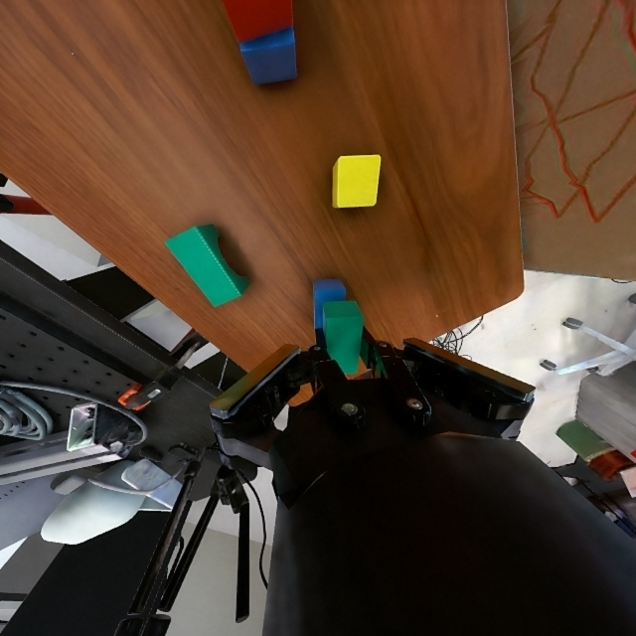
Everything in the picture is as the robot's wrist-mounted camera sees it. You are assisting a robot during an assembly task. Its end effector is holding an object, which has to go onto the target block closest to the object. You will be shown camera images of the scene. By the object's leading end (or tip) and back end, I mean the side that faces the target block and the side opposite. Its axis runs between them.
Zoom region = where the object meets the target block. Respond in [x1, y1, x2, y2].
[270, 280, 400, 410]
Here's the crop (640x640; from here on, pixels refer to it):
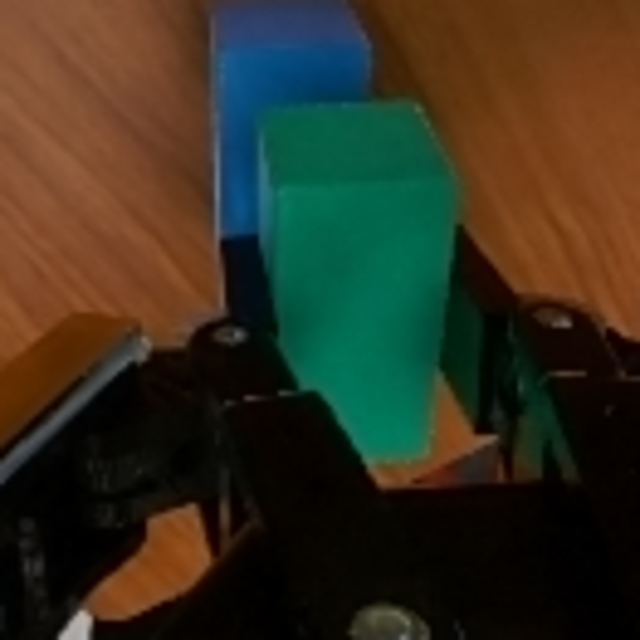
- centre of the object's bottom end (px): (332, 241)
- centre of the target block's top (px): (291, 188)
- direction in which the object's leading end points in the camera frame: [-0.05, -0.51, 0.86]
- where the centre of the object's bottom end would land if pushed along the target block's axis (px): (324, 214)
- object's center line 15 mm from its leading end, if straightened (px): (344, 287)
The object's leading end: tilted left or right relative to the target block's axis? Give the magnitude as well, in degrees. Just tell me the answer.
1° right
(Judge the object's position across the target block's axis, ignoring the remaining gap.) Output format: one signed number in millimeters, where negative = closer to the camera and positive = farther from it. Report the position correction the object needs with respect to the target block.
-7.9
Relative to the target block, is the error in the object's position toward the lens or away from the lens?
Away from the lens
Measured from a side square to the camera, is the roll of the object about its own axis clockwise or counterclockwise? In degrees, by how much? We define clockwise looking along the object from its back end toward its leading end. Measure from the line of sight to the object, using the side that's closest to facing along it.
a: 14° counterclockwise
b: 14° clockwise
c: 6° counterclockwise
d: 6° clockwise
b
